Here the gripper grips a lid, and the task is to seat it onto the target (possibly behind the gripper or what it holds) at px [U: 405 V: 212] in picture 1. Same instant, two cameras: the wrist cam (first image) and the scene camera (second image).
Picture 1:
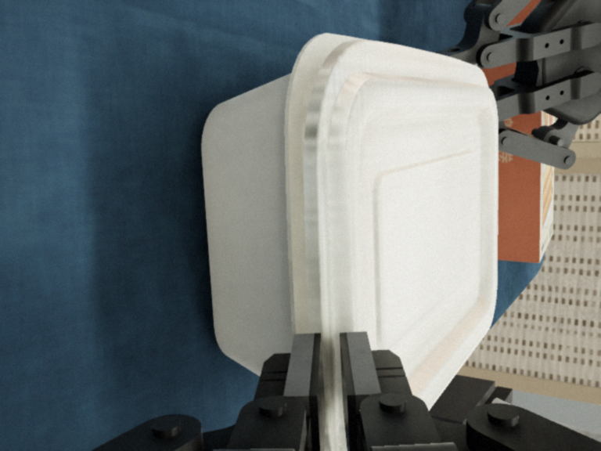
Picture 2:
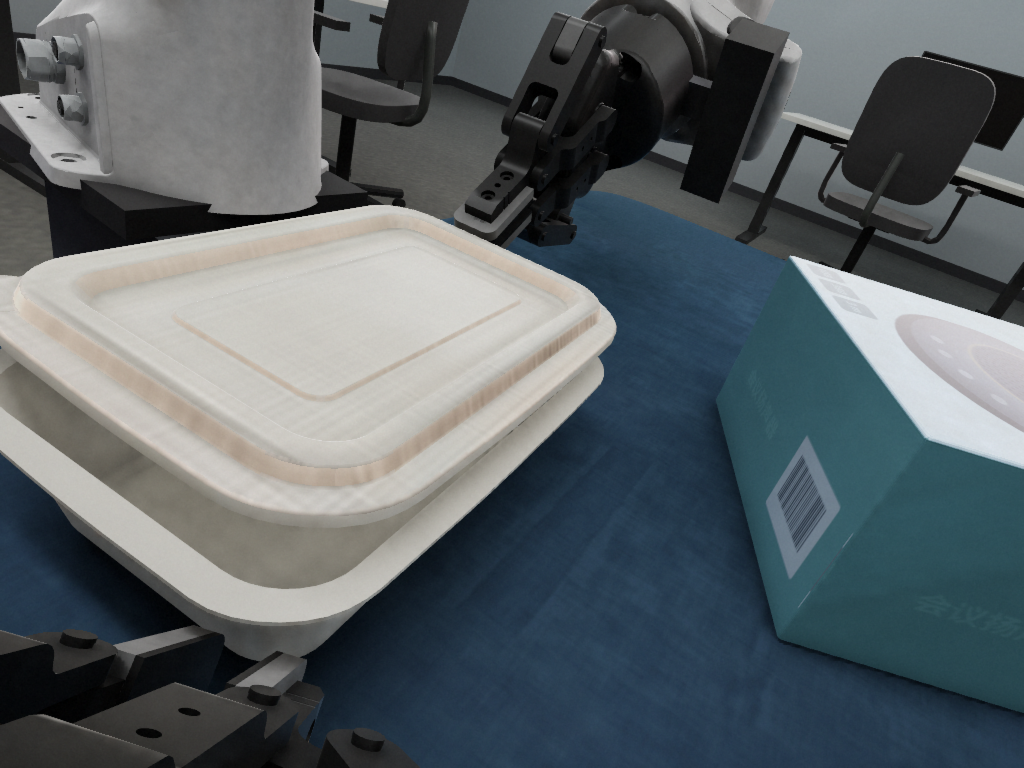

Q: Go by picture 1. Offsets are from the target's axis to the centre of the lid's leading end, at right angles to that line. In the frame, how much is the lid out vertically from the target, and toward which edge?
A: 7.2 mm, toward the bottom edge
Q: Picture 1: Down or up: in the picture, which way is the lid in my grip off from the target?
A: down
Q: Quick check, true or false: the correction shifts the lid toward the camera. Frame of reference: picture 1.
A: False
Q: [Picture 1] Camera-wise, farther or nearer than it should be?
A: Nearer
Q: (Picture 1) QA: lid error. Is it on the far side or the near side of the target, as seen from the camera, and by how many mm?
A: Near side, 11.0 mm
